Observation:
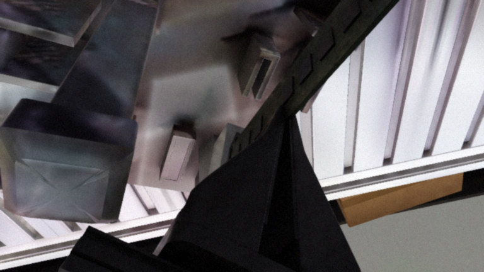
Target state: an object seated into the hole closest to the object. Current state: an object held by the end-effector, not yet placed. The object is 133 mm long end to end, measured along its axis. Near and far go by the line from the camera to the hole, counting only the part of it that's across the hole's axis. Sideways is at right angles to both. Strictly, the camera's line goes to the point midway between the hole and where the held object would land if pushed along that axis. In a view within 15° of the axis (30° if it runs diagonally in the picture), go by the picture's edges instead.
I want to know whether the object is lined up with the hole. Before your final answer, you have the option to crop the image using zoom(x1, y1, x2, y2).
zoom(150, 0, 410, 260)
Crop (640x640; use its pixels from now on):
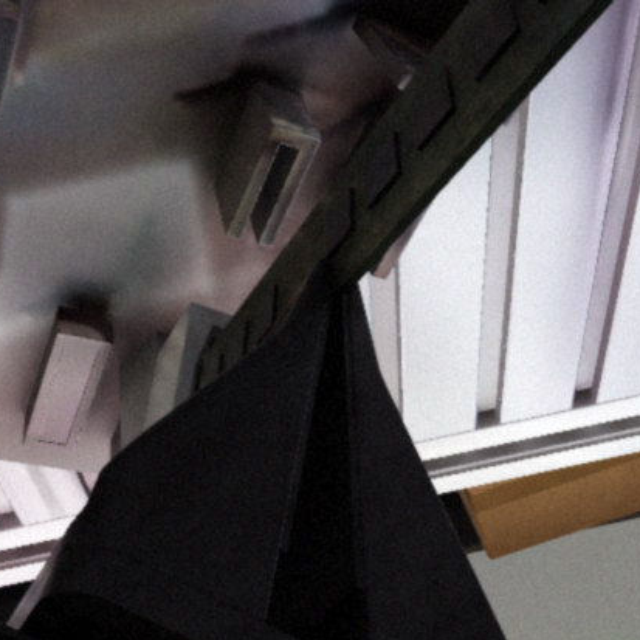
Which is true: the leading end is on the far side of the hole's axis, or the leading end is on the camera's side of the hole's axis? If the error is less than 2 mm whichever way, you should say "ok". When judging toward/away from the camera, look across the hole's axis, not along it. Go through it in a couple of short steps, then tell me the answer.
Leading end at (199,405), hole at (210,393)
Gap along the axis ≈ 10.6 mm
Pushed straight in, it lands at (185,423)
Its miss has a component of 39.0 px towards the camera
Scale that way ≈ 3.13 px/mm
Offset = 39.0 / 3.13 = 12.5 mm
=> Camera's side
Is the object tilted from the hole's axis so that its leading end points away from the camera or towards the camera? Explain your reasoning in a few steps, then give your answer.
If it were straight, the object would be seen about 34° from end-on
It's seen about 38° from end-on
Its back end leans 38 - 34 = 4° away from the camera, so its leading end points towards the camera
=> Towards
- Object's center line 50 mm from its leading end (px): (296,286)
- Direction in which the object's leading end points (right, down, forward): [-0.42, 0.55, 0.73]
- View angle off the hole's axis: 36°
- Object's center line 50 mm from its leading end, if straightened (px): (287,294)
